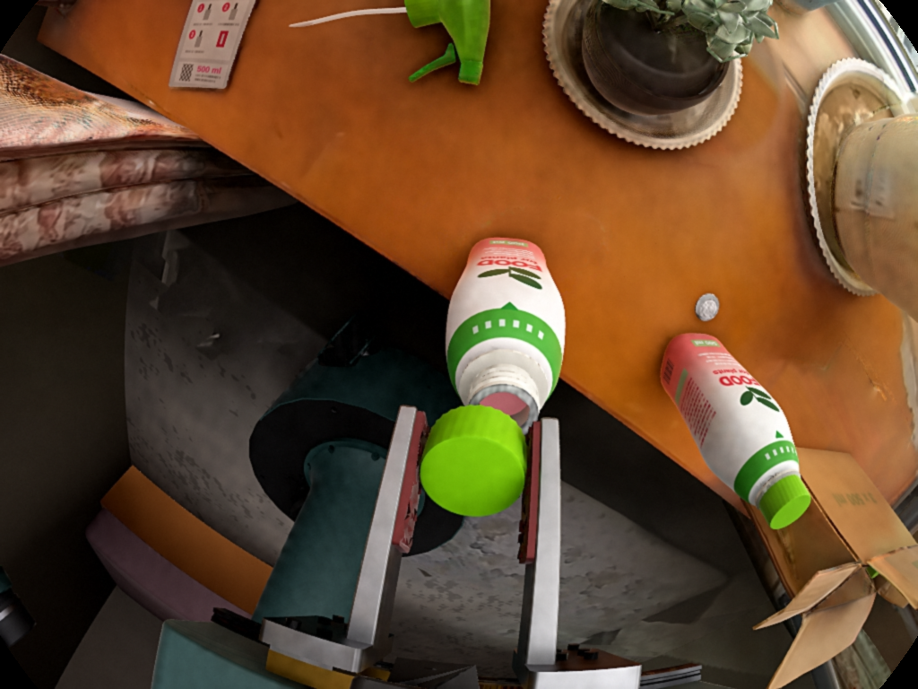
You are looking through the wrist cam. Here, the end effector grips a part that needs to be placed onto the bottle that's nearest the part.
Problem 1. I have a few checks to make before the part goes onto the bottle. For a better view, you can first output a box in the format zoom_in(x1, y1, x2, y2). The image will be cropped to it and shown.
zoom_in(410, 330, 610, 530)
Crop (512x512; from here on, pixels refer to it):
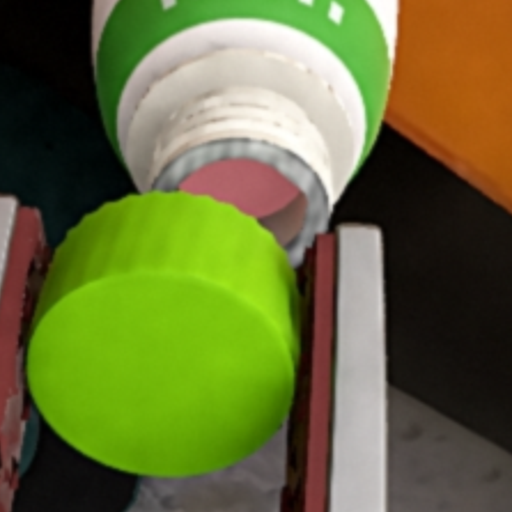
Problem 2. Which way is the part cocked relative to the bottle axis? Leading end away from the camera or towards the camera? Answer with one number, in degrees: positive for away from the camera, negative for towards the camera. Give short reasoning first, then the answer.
Leading end at (171,302)
10 mm back along its center line: (164,350)
If it were straight, that would be at (164,359)
The difference has a component of 8.1 px towards the camera
At about 5.97 px/mm, that's 8.1 / 5.97 = 1.4 mm
Its rear end leans asin(1.4 / 10) = 8° that way, so its leading end points away from the camera
So: 8
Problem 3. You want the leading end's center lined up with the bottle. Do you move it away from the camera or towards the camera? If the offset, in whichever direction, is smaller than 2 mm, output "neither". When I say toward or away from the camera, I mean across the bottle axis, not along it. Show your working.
Leading end at (171,302), bottle at (238,215)
Gap along the axis ≈ 17.2 mm
Pushed straight on, it lands at (181,218)
Its miss has a component of 7.8 px away from the camera
Scale that way ≈ 5.76 px/mm
Offset = 7.8 / 5.76 = 1.4 mm
So: neither
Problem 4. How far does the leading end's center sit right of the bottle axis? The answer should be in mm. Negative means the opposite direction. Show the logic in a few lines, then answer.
Leading end at (171,302), bottle at (238,215)
Gap along the axis ≈ 17.2 mm
Pushed straight on, it lands at (181,218)
Its miss has a component of 55.9 px left
Scale that way ≈ 7.27 px/mm
Offset = 55.9 / 7.27 = 7.7 mm
So: -7.7
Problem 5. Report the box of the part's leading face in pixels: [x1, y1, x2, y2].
[46, 190, 298, 397]
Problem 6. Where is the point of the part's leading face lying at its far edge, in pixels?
(165,398)
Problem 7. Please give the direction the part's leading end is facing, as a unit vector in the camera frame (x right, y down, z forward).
[0.13, -0.32, 0.94]
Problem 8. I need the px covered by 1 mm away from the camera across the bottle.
5.8
